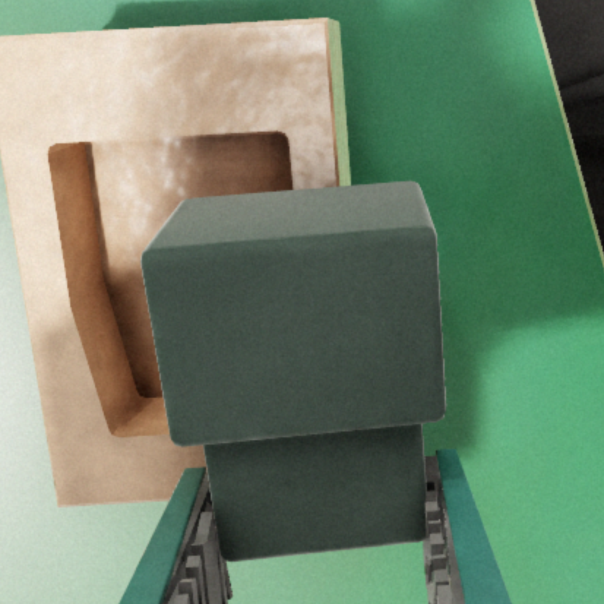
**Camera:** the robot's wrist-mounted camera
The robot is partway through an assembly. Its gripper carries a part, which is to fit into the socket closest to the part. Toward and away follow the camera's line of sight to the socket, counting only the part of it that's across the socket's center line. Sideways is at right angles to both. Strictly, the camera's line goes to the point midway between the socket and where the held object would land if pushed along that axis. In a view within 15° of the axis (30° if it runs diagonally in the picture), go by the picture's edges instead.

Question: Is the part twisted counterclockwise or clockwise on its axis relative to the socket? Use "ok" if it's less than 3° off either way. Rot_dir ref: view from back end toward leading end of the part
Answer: ok
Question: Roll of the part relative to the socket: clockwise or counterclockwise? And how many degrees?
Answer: 1° counterclockwise
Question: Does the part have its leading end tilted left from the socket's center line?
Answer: yes
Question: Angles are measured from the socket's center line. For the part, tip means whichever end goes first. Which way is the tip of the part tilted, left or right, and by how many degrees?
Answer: Left, 5 degrees
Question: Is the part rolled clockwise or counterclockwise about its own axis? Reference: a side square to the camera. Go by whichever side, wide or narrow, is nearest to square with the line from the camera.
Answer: counterclockwise
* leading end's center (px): [316, 334]
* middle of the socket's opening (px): [185, 290]
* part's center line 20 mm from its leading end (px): [311, 385]
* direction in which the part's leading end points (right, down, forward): [-0.07, -0.26, 0.96]
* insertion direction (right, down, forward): [-0.02, -0.19, 0.98]
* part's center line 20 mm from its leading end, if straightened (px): [304, 378]
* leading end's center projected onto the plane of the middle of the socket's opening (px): [318, 324]
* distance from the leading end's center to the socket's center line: 28 mm
